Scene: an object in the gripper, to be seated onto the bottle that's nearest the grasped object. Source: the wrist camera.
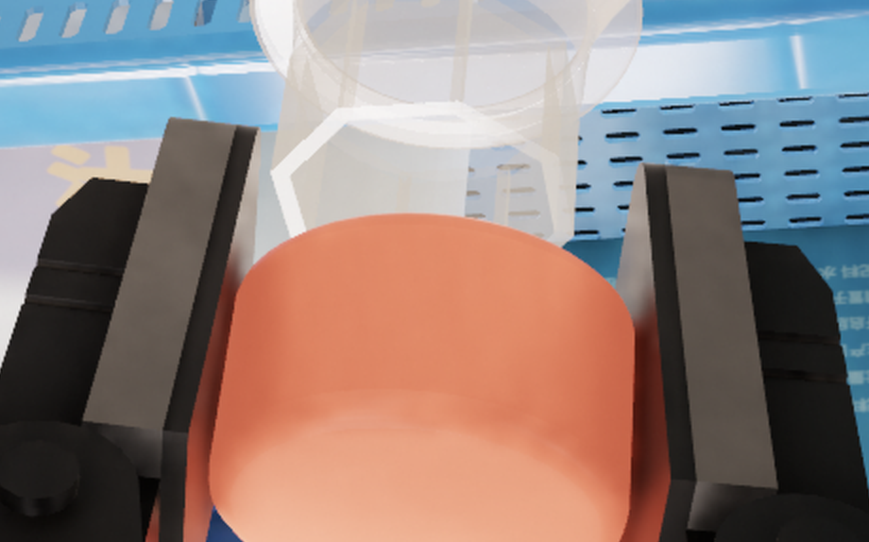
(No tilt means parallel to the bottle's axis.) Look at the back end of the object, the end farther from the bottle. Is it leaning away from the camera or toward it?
Away

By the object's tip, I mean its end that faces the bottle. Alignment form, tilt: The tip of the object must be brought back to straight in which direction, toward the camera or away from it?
The tip must be brought back 7° away from the camera.

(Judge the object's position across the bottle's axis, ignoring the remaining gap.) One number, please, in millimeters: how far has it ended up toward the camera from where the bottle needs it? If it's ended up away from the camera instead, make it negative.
+3.2 mm

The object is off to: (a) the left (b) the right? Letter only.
b

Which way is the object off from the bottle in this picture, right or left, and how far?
Right, 1.7 mm
